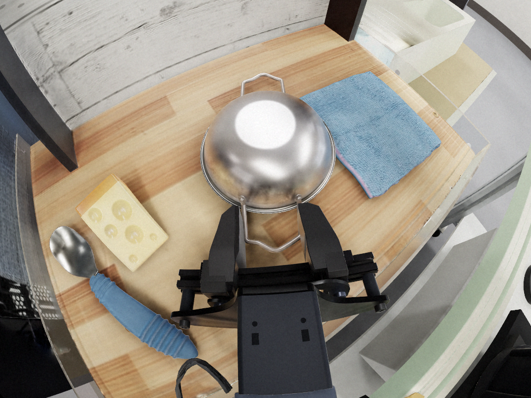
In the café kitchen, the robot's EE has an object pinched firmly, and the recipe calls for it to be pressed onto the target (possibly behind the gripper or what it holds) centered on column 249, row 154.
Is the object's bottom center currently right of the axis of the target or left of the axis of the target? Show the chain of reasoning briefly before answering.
Bottom at (270, 147), target at (249, 154)
Gap along the axis ≈ 15.3 mm
Pushed straight on, it lands at (269, 158)
Its miss has a component of 19.6 px right
Scale that way ≈ 1.31 px/mm
Offset = 19.6 / 1.31 = 15.0 mm
=> Right

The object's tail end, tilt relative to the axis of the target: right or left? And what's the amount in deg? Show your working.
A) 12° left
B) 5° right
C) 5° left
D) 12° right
Bottom at (270, 147)
20 mm back along its center line: (269, 131)
If it were straight, that would be at (272, 131)
The difference has a component of 2.9 px left
At about 1.55 px/mm, that's 2.9 / 1.55 = 1.9 mm
Its tail end leans asin(1.9 / 20) = 5° that way, so its bottom points right
=> C

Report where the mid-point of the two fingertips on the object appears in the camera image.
(271, 216)

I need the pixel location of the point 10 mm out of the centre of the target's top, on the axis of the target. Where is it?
(249, 147)

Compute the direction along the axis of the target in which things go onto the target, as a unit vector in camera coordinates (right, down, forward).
[-0.09, 0.53, 0.84]

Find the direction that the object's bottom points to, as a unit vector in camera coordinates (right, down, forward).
[0.00, 0.54, 0.84]
